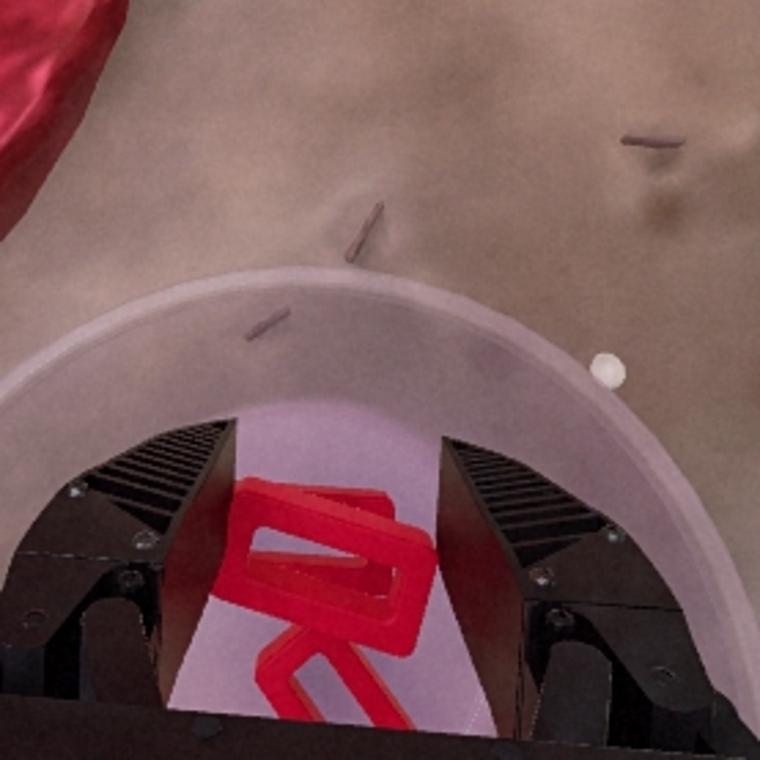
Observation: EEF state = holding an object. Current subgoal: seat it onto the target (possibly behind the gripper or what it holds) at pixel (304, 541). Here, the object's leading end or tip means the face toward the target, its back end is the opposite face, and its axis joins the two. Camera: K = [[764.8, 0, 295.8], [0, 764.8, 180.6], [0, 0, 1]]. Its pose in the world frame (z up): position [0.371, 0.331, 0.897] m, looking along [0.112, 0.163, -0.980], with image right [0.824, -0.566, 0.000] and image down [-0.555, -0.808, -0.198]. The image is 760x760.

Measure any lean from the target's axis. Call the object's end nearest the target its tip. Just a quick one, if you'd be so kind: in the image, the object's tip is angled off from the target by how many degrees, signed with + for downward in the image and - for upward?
-7°

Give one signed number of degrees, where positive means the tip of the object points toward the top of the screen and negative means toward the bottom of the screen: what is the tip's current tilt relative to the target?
7

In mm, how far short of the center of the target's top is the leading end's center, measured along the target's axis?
Can't tell exactly when looking along the axis: about 3 to 26 mm. A side view would help.

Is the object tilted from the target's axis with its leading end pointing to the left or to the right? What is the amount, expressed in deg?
2° right

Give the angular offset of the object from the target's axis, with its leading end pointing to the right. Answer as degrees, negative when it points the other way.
2

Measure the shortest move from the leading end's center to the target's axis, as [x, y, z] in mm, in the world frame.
[-5.1, -0.4, 0.0]

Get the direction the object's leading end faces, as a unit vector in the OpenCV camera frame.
[0.04, 0.07, 1.00]

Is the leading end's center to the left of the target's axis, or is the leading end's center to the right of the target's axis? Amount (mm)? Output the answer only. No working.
4.0 mm right

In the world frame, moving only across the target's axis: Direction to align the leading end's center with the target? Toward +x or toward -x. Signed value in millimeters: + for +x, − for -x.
-5.1

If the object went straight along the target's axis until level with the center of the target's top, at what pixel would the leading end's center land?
(320, 528)

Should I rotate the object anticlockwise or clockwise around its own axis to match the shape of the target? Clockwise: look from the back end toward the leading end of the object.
Anticlockwise

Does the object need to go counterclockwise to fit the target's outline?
Yes

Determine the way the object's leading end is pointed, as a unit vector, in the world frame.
[0.10, 0.08, -0.99]

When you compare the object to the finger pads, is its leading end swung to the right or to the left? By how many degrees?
0°

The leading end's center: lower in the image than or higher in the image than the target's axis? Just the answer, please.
Higher

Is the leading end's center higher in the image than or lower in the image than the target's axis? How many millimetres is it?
3.2 mm higher

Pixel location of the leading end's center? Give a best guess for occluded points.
(323, 553)

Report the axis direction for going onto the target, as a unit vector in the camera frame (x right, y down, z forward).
[0.00, 0.20, 0.98]

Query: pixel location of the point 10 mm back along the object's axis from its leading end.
(323, 572)

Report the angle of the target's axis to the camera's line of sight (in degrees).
14

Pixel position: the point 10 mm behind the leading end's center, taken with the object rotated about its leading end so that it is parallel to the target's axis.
(325, 566)

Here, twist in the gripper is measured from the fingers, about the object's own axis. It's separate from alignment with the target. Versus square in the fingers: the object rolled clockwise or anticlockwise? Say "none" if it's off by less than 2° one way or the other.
Clockwise
